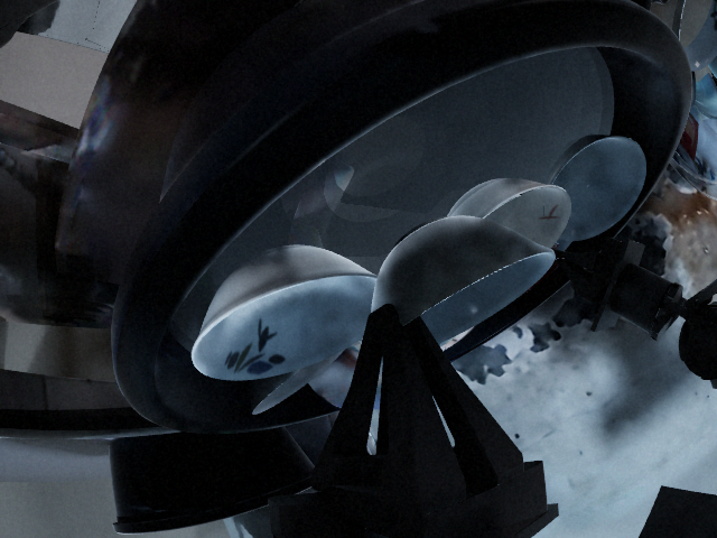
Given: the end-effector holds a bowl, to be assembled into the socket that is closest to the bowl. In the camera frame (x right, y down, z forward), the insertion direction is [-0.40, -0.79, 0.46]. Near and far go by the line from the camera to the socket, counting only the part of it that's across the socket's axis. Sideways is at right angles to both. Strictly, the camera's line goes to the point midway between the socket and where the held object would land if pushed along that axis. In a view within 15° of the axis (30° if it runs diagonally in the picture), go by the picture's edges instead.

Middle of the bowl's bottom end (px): (424, 241)
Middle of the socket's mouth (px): (390, 173)
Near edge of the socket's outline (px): (360, 131)
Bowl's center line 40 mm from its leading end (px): (459, 302)
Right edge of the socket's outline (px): (447, 135)
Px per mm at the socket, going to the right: 1.6
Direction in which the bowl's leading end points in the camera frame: [-0.38, -0.82, 0.43]
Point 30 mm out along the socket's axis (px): (414, 207)
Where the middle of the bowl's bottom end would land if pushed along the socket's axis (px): (387, 186)
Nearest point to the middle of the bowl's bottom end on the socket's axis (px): (430, 230)

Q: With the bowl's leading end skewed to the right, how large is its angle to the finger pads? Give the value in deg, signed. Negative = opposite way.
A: -15

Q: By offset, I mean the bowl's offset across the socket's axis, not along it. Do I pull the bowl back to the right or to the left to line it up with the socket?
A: right

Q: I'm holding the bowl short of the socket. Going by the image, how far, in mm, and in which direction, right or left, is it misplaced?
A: 6 mm, left

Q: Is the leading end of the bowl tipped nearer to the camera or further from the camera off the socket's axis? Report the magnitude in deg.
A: Nearer, 2 deg

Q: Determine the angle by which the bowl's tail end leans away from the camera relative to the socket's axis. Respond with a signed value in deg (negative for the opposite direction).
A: 2

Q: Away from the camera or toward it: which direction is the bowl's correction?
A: Toward the camera.
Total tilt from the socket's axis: 3 deg
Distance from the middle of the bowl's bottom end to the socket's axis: 1.0 cm
